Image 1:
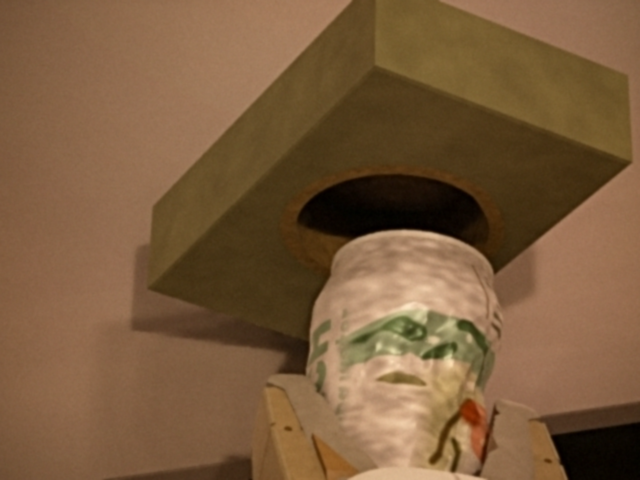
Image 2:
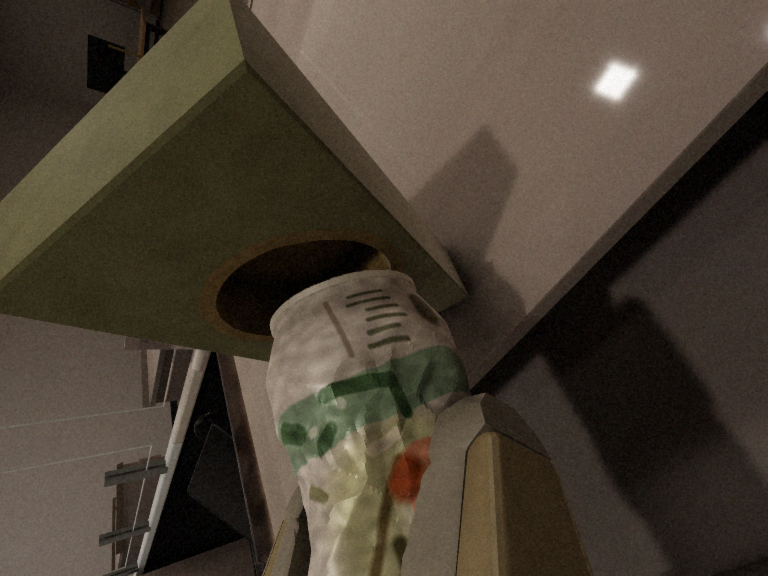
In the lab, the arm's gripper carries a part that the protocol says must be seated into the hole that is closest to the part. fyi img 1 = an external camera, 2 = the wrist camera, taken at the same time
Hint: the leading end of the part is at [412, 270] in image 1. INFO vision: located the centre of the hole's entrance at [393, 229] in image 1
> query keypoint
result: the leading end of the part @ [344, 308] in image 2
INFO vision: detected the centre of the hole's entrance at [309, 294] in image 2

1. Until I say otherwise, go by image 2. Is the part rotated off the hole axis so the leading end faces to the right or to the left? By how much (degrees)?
Left, 0.5°
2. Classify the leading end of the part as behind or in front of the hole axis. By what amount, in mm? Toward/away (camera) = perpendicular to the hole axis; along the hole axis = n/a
In front, 1.2 mm
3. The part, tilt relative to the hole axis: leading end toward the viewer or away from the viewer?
Toward
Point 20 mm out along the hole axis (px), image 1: [393, 279]
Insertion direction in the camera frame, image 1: [0.02, -0.84, 0.55]
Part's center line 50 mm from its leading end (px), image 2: [388, 446]
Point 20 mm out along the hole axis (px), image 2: [322, 341]
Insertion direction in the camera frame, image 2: [-0.32, -0.83, 0.47]
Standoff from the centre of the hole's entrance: 10.5 mm
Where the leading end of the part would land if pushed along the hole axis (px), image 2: [337, 285]
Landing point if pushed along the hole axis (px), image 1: [412, 244]
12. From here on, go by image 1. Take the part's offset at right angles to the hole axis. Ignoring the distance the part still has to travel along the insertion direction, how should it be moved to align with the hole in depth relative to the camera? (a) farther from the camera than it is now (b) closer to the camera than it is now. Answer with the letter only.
b
